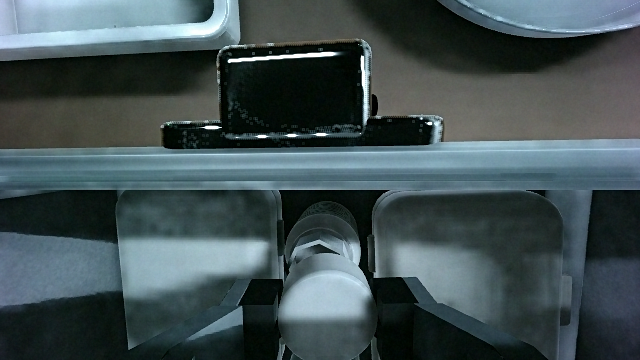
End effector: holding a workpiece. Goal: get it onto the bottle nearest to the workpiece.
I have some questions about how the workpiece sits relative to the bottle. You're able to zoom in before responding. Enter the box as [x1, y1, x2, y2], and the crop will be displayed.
[270, 200, 430, 360]
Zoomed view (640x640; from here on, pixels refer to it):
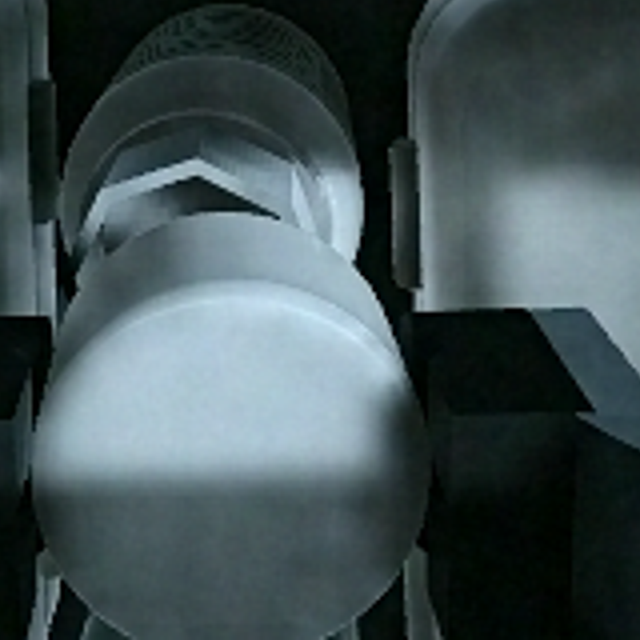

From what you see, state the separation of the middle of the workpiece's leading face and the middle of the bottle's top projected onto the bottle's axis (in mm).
4.7 mm

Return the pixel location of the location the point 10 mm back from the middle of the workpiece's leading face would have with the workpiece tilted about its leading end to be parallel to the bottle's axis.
(215, 447)

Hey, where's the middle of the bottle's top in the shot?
(191, 289)

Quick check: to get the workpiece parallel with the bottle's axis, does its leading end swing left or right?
Right

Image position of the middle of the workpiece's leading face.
(224, 375)

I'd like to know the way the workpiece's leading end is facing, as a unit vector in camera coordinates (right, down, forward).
[-0.01, -0.11, 0.99]

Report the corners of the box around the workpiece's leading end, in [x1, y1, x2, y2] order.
[53, 211, 394, 534]

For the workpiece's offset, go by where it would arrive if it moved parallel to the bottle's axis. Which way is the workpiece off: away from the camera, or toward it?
away

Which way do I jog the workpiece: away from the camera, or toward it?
toward

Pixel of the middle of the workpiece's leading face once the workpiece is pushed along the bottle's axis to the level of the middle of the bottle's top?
(228, 347)
